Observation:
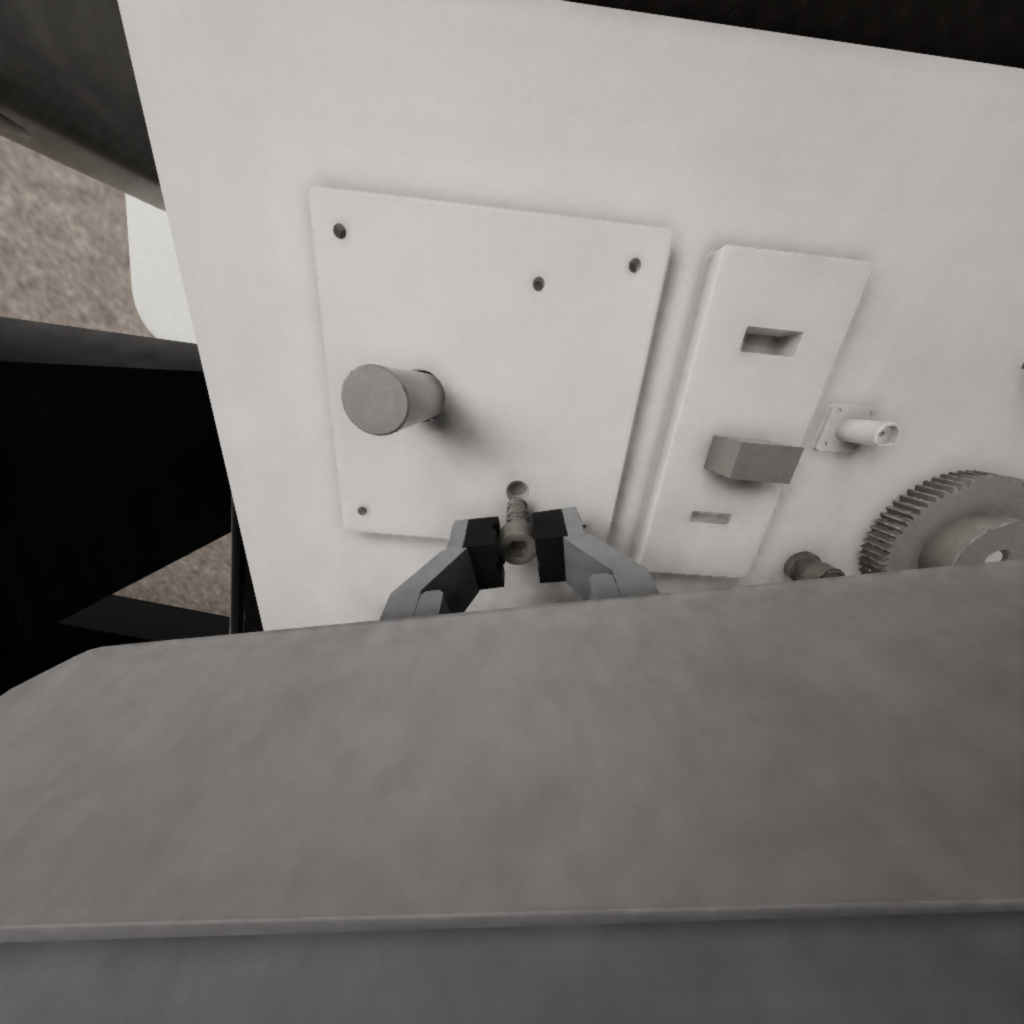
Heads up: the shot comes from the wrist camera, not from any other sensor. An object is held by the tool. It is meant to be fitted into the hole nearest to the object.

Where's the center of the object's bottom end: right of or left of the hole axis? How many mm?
1 mm left

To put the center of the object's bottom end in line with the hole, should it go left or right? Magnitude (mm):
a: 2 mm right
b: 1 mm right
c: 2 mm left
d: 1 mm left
b

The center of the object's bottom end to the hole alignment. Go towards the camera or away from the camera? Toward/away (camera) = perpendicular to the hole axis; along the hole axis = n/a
Towards

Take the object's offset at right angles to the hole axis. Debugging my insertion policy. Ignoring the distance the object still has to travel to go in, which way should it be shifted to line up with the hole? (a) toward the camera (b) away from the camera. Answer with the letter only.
a

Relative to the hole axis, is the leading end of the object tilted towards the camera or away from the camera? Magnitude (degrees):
8 degrees towards

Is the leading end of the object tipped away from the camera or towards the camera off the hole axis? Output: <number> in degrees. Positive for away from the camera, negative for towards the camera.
-8

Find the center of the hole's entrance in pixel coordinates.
(517, 491)

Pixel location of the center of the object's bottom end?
(517, 506)

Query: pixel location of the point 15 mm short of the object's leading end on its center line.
(517, 526)

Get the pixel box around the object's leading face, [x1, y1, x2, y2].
[506, 497, 527, 515]

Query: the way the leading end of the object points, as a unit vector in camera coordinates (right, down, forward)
[0.01, -0.49, 0.87]

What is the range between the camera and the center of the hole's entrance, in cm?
12.7 cm

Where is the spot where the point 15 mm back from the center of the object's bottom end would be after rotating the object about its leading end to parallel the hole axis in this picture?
(518, 521)

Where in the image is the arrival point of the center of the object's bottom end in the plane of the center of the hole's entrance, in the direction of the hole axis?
(517, 504)

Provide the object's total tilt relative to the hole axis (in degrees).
8
